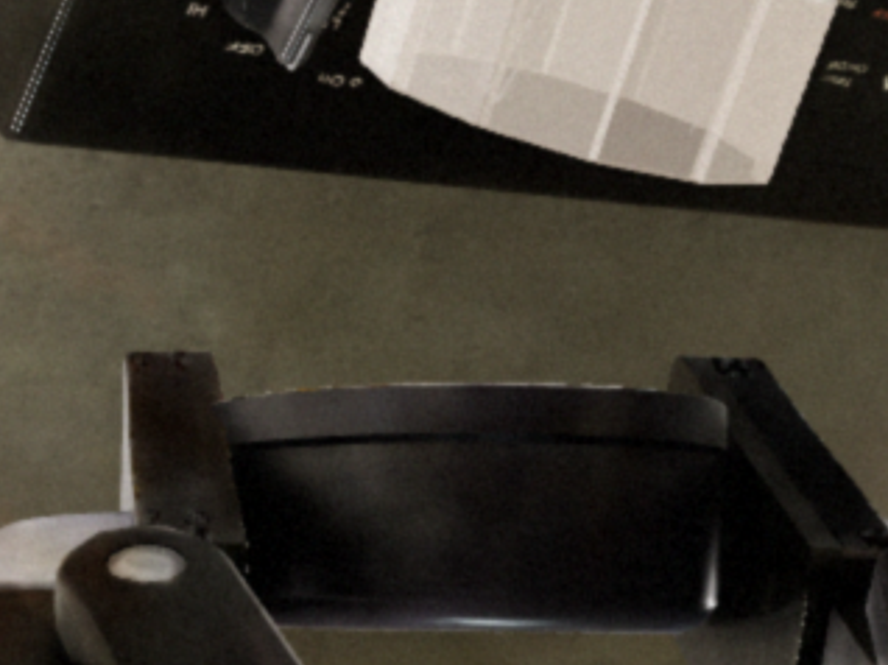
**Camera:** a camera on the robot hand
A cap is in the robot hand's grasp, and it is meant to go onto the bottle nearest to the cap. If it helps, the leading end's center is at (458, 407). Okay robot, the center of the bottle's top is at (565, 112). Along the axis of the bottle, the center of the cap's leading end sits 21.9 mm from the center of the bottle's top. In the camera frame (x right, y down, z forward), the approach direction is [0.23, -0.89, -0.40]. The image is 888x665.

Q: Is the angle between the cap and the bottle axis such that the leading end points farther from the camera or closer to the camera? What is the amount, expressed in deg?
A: Farther, 24°
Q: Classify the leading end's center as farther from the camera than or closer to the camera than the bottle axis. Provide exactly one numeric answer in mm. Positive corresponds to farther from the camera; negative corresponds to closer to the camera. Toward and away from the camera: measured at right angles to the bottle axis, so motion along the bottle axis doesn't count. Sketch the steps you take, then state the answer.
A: Leading end at (458, 407), bottle at (565, 112)
Gap along the axis ≈ 21.9 mm
Pushed straight on, it lands at (545, 147)
Its miss has a component of 39.3 px closer to the camera
Scale that way ≈ 2.28 px/mm
Offset = 39.3 / 2.28 = 17.2 mm
So: -17.2
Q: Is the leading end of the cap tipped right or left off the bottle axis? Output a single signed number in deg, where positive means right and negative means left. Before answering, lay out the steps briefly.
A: Leading end at (458, 407)
10 mm back along its center line: (458, 531)
If it were straight, that would be at (421, 516)
The difference has a component of 39.2 px right
At about 12.43 px/mm, that's 39.2 / 12.43 = 3.2 mm
Its tail end leans asin(3.2 / 10) = 19° that way, so its leading end points left
So: -19
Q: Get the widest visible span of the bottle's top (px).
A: 426 px
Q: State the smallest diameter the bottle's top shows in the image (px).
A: 74 px
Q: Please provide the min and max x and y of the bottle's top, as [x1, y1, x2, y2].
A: [362, 47, 773, 185]
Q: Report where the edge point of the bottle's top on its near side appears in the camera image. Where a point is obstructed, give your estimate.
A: (552, 151)
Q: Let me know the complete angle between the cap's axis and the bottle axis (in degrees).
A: 30°
